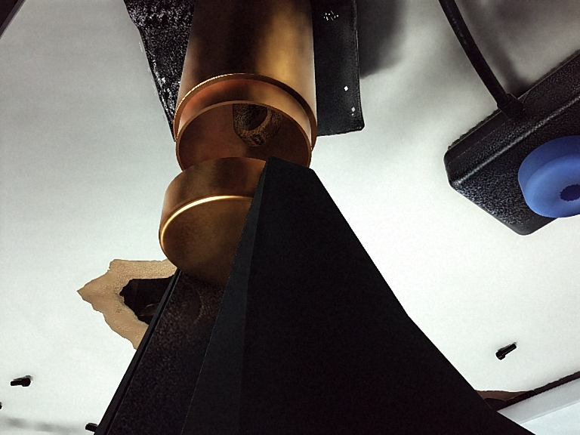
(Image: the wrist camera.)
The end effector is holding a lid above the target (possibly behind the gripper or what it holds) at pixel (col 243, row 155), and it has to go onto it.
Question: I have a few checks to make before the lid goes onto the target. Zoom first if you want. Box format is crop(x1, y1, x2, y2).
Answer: crop(120, 70, 390, 340)
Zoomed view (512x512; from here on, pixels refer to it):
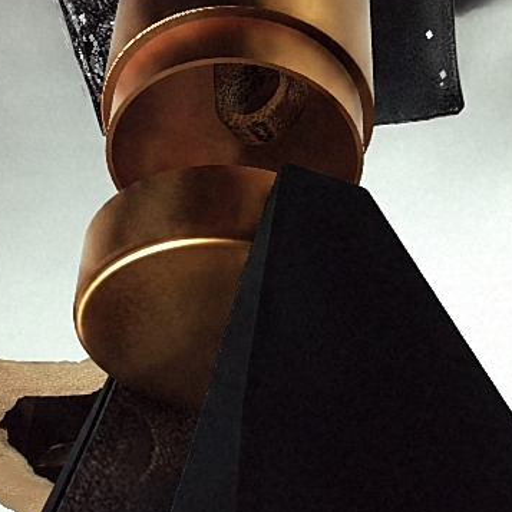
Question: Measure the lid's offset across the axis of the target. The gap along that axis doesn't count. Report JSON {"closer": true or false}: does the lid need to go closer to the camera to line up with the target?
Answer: {"closer": true}
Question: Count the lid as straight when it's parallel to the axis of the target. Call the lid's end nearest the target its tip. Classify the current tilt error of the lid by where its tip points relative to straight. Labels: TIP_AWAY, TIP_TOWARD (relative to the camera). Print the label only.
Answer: TIP_TOWARD
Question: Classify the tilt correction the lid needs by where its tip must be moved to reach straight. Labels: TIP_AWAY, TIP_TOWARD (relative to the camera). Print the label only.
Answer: TIP_AWAY
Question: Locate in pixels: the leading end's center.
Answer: [227, 263]
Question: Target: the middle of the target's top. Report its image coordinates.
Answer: [235, 161]
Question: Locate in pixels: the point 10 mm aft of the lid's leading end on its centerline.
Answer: [223, 332]
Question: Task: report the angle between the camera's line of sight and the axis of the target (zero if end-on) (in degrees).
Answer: 42
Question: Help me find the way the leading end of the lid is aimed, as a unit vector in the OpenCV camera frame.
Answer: [0.00, -0.78, 0.62]
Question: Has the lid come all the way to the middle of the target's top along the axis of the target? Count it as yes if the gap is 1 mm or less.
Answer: no
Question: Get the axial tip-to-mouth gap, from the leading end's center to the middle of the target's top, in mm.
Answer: 10.2
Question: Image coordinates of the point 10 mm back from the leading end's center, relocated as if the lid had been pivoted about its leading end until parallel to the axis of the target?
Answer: [223, 329]
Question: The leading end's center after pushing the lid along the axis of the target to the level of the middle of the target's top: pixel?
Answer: [231, 202]
